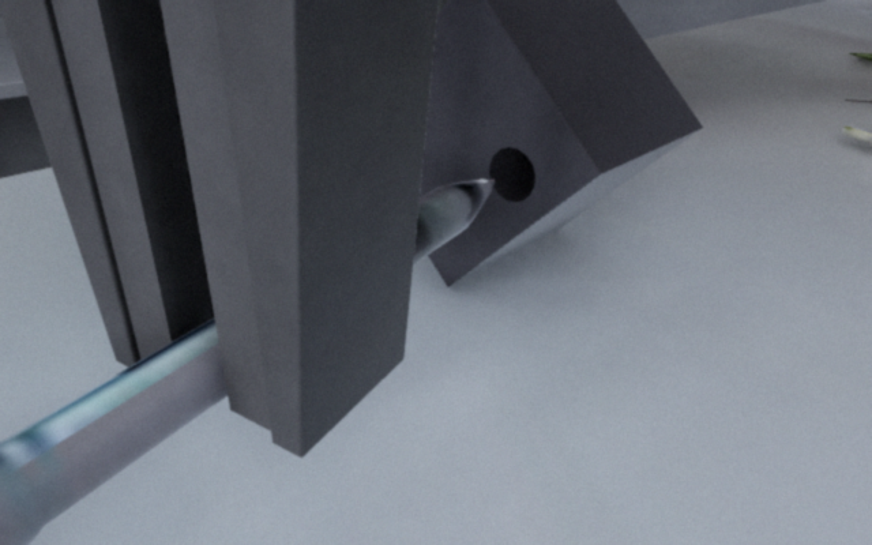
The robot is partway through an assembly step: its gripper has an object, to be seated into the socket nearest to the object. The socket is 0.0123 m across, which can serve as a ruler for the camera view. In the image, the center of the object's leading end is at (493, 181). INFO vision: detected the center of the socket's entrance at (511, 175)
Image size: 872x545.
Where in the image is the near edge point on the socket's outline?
(533, 166)

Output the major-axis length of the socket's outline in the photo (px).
56 px

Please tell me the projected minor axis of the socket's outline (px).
44 px

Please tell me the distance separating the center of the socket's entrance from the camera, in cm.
16.0 cm

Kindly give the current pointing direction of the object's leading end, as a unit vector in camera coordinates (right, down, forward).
[0.51, -0.39, 0.76]

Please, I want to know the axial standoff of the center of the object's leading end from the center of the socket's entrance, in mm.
7.3 mm

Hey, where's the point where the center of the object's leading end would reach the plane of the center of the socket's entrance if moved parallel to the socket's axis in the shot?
(512, 174)

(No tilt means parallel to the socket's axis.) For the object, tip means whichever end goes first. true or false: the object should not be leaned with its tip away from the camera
true

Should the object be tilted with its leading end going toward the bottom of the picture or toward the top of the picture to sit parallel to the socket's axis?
down

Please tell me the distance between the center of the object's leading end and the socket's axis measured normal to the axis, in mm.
0.3 mm
